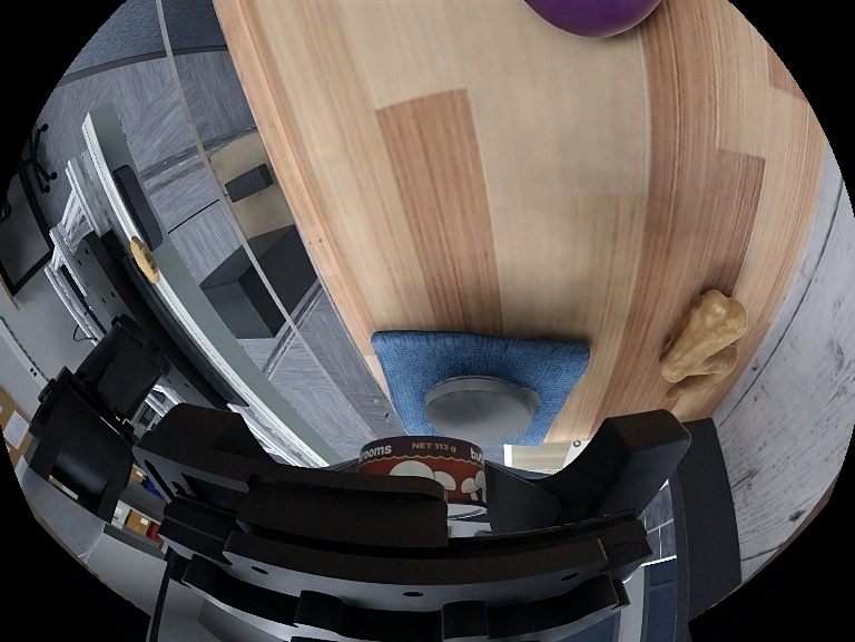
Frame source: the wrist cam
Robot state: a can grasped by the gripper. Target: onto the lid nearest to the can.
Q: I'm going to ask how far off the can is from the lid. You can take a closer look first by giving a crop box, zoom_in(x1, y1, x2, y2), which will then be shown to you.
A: zoom_in(280, 230, 620, 570)
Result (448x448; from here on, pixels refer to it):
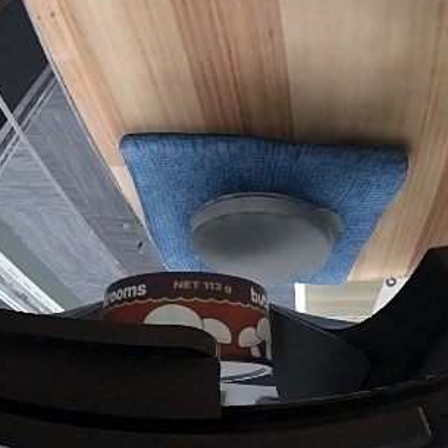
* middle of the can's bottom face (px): (186, 301)
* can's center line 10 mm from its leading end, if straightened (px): (181, 323)
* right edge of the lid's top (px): (330, 260)
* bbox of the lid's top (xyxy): [190, 212, 332, 283]

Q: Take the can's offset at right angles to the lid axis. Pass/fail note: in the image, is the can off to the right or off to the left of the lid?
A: Off to the left
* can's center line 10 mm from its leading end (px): (185, 324)
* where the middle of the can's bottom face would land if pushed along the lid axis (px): (198, 243)
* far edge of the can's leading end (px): (187, 321)

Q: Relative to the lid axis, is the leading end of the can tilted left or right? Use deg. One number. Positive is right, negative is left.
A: -10

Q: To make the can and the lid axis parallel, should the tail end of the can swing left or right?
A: left
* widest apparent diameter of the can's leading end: 162 px
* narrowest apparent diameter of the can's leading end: 50 px
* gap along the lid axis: 28 mm

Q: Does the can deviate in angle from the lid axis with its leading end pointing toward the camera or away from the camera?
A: toward

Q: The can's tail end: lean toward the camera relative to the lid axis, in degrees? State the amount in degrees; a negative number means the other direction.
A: -3
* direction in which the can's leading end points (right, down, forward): [0.00, -0.72, 0.70]
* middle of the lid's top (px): (260, 252)

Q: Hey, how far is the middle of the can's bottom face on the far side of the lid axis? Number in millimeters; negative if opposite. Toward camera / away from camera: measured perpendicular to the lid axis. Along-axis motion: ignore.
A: 0
